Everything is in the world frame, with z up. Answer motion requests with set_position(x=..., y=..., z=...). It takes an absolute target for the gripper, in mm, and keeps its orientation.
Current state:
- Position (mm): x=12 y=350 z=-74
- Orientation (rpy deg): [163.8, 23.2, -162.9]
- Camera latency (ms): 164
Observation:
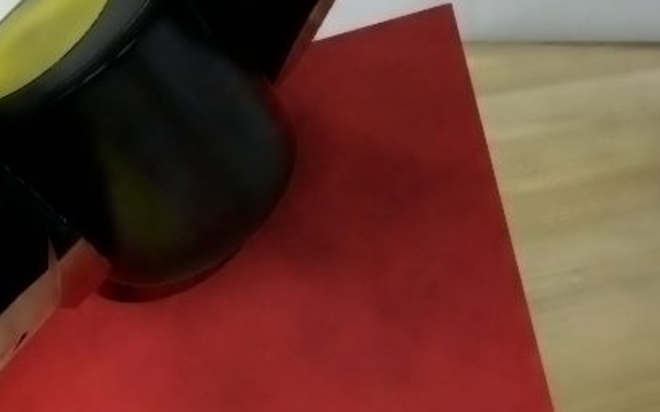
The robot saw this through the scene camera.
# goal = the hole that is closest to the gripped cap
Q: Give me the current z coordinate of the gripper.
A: -74 mm
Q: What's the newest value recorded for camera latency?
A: 164 ms
